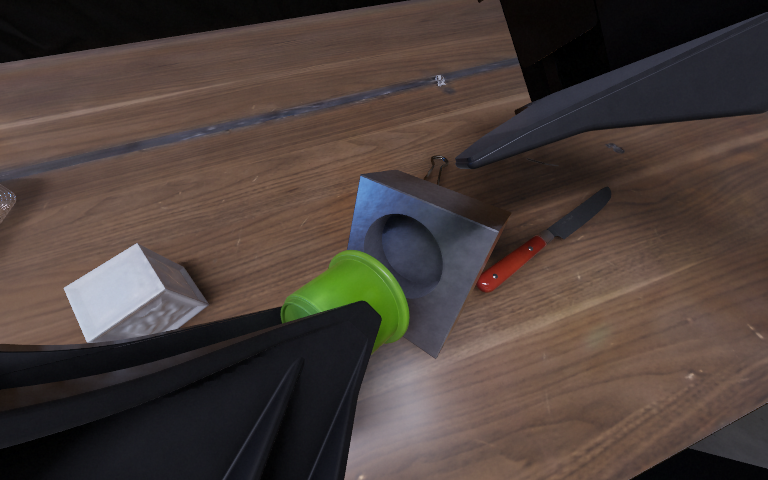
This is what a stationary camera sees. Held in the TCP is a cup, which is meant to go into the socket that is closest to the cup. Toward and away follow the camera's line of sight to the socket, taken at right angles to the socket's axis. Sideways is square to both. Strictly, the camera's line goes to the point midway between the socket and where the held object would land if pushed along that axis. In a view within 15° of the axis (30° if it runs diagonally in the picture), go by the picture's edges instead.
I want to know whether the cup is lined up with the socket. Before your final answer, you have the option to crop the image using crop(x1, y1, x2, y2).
crop(280, 170, 520, 410)
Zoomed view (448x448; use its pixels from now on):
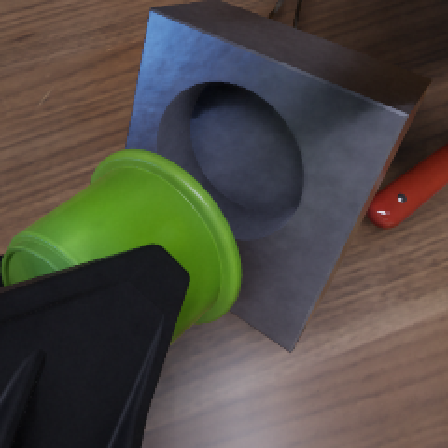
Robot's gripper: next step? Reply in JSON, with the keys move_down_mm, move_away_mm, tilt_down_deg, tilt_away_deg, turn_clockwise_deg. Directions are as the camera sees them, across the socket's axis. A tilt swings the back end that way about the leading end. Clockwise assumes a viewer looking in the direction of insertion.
{"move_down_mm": -6.0, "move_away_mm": -6.2, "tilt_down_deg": -1, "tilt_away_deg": -7, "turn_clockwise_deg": 0}
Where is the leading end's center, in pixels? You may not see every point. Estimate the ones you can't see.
(161, 235)
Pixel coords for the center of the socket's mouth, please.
(223, 163)
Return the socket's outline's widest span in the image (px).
168 px
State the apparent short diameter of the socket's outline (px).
135 px
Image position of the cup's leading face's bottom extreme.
(219, 315)
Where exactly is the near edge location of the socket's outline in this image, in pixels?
(282, 118)
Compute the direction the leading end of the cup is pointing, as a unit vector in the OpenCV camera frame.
[0.60, -0.36, 0.72]
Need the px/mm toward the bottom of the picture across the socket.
3.2
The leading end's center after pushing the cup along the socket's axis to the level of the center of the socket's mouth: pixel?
(222, 188)
